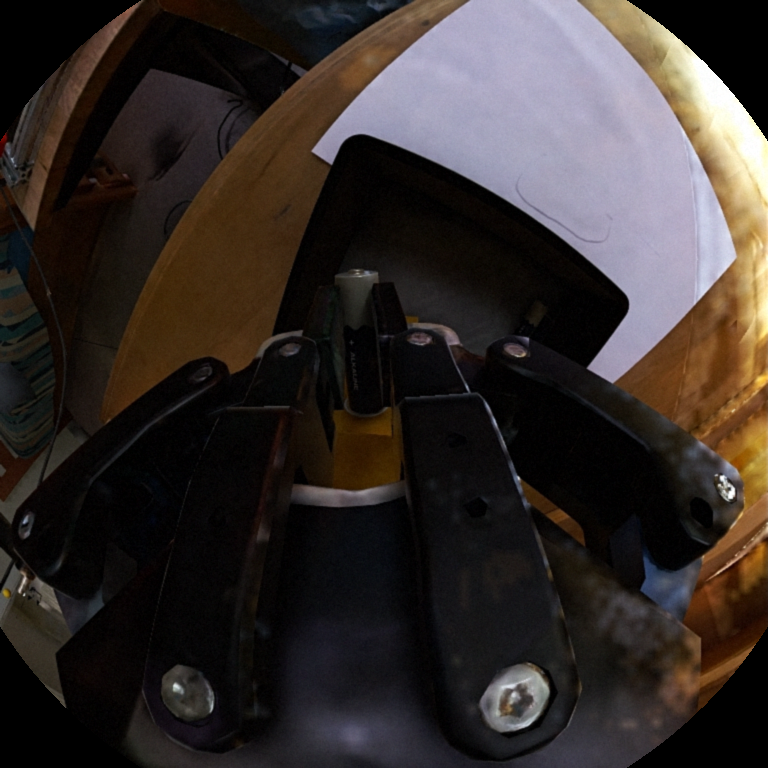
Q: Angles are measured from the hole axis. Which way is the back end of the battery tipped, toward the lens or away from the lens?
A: Away from the lens
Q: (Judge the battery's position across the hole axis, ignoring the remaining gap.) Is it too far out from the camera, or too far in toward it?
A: Too far in toward the camera, 4.9 mm.
